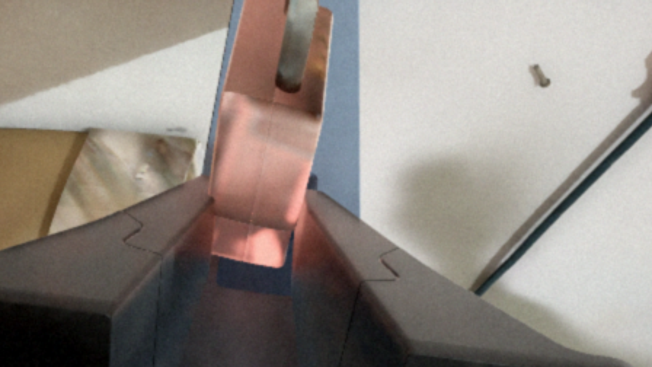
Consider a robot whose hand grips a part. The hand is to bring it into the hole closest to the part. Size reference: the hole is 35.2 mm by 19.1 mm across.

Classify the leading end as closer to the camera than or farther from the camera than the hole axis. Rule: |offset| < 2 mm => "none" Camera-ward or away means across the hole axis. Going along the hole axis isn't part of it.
closer
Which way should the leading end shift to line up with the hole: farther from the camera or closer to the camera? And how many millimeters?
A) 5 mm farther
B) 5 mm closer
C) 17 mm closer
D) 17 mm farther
A
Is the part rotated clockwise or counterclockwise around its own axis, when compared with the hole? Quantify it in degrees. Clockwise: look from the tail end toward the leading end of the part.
clockwise, 2°
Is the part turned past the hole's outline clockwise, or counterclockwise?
clockwise
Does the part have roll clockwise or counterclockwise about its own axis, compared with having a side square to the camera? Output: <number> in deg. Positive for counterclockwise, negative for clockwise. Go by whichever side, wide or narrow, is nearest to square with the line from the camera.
1
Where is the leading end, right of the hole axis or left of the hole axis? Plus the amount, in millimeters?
left, 4 mm
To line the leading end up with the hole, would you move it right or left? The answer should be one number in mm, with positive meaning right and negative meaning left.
4
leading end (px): (250, 224)
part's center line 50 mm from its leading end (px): (293, 12)
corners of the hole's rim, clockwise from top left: (233, 159), (318, 173), (312, 300), (215, 286)
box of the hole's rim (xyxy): [215, 159, 318, 300]
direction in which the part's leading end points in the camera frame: [-0.17, 0.67, 0.72]
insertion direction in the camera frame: [-0.17, 0.67, 0.73]
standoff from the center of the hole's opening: 5 mm
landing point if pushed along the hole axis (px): (247, 240)
